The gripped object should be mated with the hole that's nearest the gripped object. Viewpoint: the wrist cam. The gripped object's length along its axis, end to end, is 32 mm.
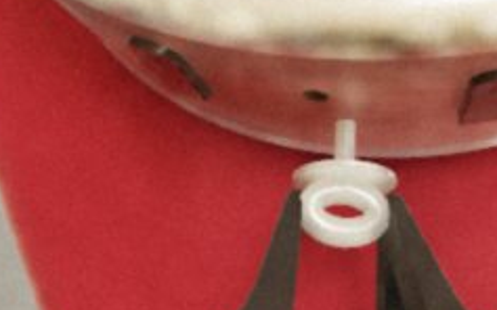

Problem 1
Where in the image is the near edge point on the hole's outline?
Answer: [316, 92]
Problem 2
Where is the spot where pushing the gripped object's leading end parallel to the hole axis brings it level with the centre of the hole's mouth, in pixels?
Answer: [346, 111]
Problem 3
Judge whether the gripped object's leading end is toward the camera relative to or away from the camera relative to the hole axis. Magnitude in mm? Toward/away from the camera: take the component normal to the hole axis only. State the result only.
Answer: Away, 9 mm
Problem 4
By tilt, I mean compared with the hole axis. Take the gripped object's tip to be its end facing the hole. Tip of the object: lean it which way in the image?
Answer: Right
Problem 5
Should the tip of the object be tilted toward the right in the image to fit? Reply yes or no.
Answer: yes
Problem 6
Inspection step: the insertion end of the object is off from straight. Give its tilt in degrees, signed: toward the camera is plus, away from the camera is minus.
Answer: -9°
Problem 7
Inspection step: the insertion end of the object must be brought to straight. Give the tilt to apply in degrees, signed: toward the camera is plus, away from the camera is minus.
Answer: 9°
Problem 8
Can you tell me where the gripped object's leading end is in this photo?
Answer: [345, 123]
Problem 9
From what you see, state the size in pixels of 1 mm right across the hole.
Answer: 3.7
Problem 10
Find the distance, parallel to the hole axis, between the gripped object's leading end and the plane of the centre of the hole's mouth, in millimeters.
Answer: 4 mm
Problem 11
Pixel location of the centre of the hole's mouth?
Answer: [316, 96]
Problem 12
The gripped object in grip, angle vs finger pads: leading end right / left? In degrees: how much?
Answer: Left, 2 degrees
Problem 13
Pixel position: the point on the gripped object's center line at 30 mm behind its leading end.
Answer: [343, 239]
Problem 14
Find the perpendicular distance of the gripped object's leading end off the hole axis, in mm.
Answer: 13 mm
